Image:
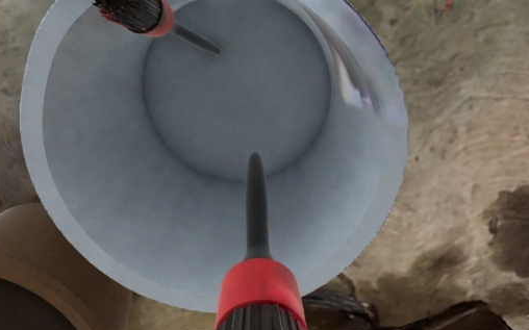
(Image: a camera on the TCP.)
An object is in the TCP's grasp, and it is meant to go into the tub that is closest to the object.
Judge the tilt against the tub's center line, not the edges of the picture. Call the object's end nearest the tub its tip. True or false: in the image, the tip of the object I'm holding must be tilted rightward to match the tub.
True

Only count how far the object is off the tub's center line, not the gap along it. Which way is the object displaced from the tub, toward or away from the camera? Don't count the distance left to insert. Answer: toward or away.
toward

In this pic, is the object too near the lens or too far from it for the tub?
Too near

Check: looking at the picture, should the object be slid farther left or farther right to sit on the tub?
Farther left
